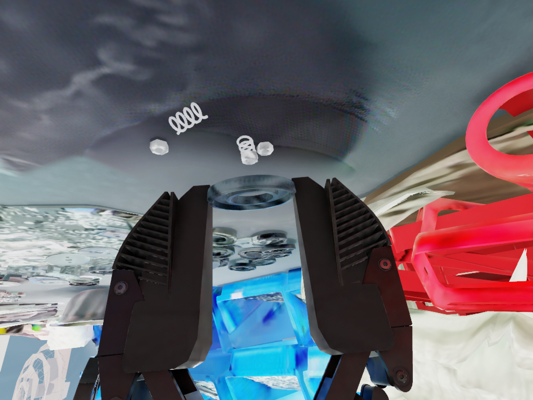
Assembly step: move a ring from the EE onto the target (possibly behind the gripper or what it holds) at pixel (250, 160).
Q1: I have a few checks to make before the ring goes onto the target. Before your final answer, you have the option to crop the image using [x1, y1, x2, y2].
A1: [160, 140, 300, 280]
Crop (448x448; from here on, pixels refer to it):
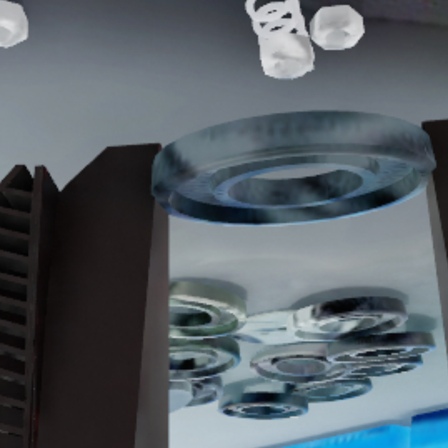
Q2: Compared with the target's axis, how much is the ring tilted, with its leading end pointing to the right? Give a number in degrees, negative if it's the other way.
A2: -0.8
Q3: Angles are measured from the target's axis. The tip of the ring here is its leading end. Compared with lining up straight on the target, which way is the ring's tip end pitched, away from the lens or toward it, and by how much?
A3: Toward the lens, 9.9°
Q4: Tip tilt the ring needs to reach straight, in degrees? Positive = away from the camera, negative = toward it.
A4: +9.9°
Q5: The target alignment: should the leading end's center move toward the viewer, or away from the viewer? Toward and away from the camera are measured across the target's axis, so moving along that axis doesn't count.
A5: Away
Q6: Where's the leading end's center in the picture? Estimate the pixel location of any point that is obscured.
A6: (293, 159)
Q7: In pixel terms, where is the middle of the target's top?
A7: (288, 66)
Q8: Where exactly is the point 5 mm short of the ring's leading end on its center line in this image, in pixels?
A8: (295, 188)
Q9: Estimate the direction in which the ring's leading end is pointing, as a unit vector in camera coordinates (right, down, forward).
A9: [-0.10, -0.96, 0.25]
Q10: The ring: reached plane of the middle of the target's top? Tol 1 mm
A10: No
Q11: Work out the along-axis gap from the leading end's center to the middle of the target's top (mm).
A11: 20.3 mm
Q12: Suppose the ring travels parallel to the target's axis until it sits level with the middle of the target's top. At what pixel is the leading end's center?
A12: (285, 59)
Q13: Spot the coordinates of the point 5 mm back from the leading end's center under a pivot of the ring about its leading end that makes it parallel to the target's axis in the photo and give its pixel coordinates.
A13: (295, 186)
